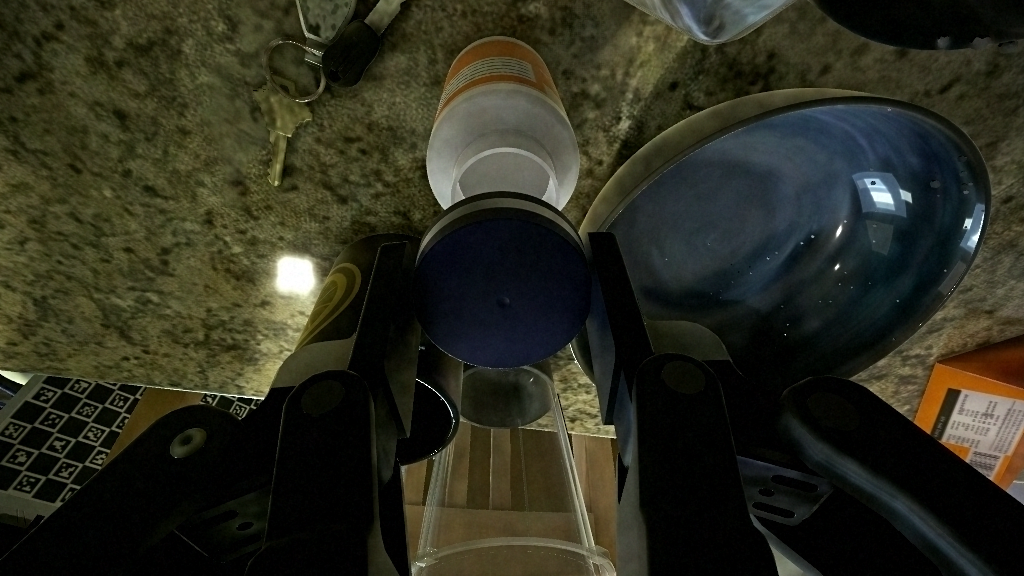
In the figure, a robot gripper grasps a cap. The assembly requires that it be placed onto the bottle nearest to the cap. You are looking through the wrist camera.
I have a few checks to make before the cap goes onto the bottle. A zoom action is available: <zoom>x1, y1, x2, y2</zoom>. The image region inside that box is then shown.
<zoom>400, 60, 710, 370</zoom>
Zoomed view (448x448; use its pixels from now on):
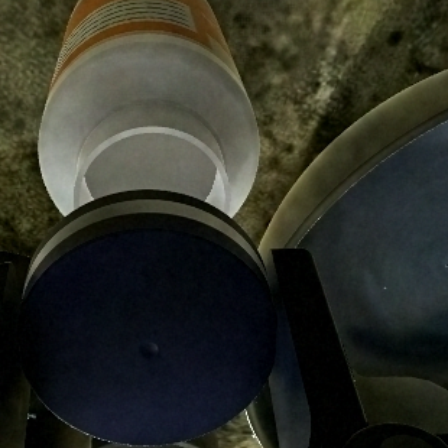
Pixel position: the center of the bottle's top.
(152, 203)
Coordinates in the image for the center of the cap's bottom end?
(147, 304)
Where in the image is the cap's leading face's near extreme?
(141, 187)
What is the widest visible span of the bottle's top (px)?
159 px
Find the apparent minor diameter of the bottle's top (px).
142 px
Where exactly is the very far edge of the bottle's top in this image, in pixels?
(155, 269)
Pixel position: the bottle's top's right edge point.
(231, 199)
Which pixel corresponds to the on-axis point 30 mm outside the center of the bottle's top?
(157, 290)
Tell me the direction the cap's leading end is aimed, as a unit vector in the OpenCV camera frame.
[-0.04, -0.54, 0.84]
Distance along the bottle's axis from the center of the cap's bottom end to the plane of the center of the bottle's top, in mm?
31.0 mm
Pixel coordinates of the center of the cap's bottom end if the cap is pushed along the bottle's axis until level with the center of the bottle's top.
(143, 212)
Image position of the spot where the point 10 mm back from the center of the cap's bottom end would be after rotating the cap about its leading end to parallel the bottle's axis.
(148, 343)
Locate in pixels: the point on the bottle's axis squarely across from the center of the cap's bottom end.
(157, 293)
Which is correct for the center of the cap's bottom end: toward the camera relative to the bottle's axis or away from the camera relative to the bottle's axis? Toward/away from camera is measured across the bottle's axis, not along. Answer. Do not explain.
away
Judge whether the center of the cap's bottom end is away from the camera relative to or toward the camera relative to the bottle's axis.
away
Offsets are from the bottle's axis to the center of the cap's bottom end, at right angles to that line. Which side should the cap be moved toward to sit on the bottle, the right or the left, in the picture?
right
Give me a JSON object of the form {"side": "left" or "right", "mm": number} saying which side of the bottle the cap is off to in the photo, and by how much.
{"side": "left", "mm": 1.8}
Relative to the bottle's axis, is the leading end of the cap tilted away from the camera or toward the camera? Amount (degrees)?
away, 6°
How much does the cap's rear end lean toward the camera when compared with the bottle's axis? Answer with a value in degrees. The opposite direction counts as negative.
6
